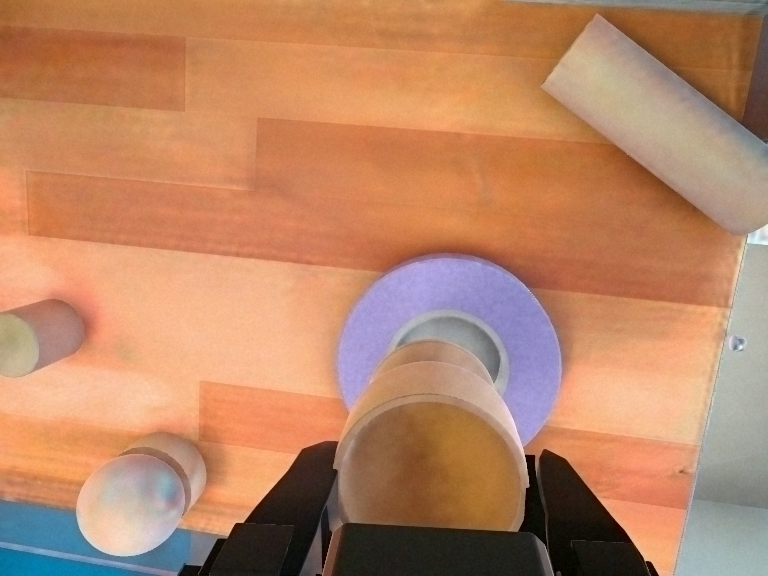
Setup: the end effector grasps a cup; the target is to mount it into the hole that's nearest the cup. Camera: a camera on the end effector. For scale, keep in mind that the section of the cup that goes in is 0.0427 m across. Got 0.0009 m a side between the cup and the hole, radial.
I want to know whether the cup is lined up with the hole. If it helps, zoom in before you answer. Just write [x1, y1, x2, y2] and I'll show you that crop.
[320, 240, 600, 520]
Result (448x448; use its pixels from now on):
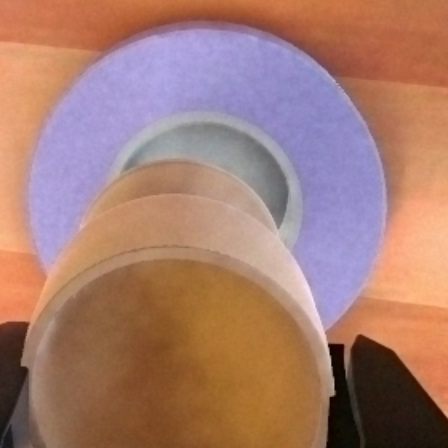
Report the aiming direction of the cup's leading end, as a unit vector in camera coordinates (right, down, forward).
[0.10, -0.16, 0.98]
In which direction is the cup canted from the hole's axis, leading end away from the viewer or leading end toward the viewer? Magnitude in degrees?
Away, 1 degree
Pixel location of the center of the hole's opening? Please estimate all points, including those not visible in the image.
x=201, y=207
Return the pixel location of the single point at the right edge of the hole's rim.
x=291, y=214
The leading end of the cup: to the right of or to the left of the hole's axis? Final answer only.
Left
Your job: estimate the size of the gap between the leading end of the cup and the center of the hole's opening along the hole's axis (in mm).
37.5 mm
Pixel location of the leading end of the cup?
x=177, y=257
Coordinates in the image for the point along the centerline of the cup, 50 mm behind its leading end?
x=174, y=378
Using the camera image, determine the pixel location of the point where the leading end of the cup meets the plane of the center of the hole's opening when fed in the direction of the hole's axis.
x=182, y=198
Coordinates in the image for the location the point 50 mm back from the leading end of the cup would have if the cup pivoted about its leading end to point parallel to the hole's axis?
x=165, y=385
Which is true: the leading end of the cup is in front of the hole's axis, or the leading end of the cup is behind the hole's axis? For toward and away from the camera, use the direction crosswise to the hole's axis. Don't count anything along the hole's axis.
In front
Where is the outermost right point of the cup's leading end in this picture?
x=281, y=264
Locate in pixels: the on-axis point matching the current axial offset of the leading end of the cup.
x=200, y=267
